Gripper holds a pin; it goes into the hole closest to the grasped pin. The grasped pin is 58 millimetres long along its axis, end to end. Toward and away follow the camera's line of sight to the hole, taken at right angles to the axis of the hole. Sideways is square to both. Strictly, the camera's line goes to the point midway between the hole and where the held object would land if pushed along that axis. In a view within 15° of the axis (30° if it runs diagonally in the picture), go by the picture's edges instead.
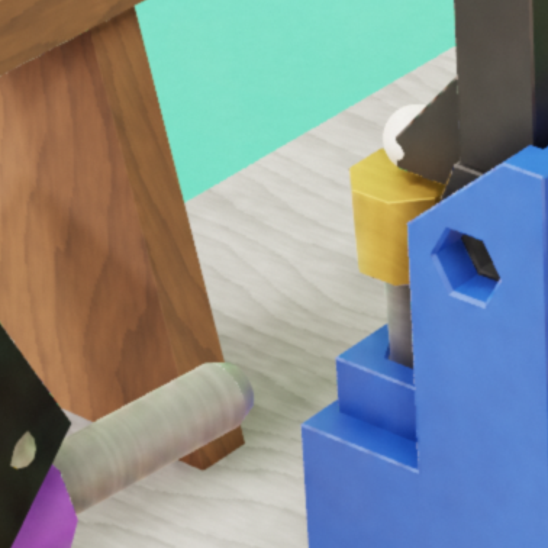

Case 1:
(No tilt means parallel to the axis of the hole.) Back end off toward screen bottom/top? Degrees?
Toward screen top, 4°
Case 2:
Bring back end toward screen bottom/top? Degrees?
Toward screen bottom, 4°
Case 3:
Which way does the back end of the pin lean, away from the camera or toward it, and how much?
Away from the camera, 2 degrees.
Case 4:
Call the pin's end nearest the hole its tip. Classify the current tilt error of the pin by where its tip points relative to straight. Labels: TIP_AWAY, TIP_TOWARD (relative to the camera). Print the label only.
TIP_TOWARD
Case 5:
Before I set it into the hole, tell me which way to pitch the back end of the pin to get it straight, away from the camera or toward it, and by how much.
Toward the camera by 2°
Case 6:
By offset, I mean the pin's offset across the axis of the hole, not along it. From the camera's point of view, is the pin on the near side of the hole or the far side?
The far side.
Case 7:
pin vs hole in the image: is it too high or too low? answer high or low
high
